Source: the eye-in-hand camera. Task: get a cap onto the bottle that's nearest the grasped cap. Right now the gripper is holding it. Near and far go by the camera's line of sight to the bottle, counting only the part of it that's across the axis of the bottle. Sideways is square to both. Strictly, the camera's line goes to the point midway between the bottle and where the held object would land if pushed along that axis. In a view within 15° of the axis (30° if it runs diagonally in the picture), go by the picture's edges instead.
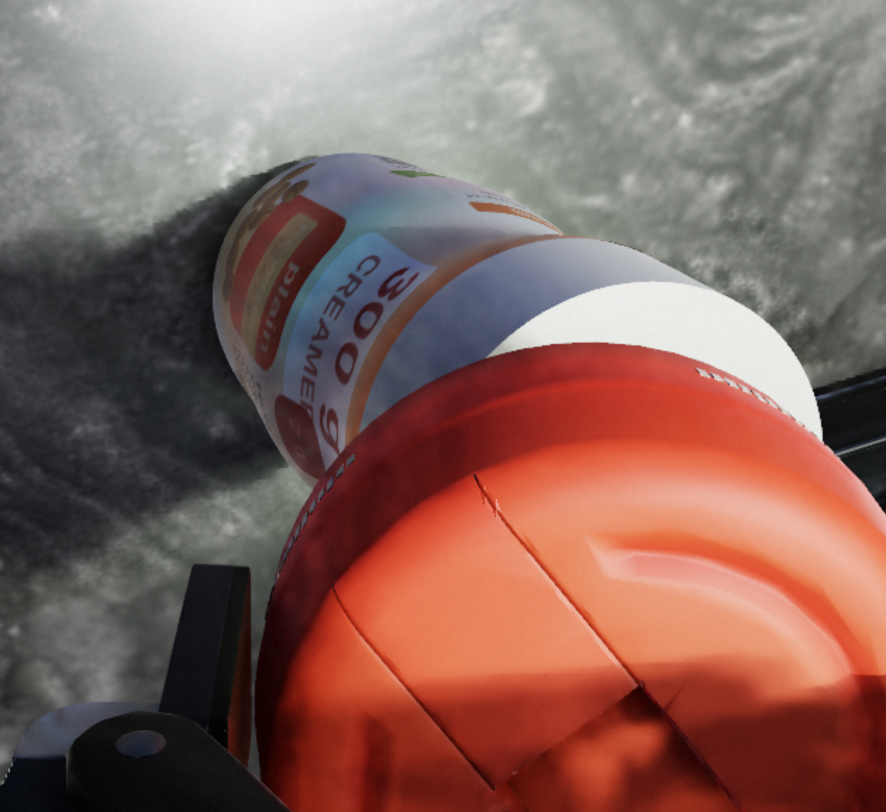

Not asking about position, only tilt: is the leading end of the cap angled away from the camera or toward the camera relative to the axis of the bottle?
away
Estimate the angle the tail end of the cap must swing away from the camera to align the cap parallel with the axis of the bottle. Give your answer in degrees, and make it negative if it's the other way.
9
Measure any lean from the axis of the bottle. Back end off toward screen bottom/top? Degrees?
Toward screen bottom, 12°
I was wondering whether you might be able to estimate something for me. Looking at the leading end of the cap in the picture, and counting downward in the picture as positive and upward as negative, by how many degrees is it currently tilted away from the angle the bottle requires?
-12°
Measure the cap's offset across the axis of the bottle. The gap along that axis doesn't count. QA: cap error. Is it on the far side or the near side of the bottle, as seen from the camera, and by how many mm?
Near side, 15.7 mm
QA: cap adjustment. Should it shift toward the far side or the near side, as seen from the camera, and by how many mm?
Far side, 15.7 mm
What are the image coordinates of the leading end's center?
(566, 636)
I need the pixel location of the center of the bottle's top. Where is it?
(624, 506)
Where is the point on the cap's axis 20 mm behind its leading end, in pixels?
(595, 727)
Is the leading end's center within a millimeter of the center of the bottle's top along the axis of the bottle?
no
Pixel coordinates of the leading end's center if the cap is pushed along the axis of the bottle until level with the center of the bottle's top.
(471, 538)
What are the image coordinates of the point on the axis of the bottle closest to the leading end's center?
(741, 597)
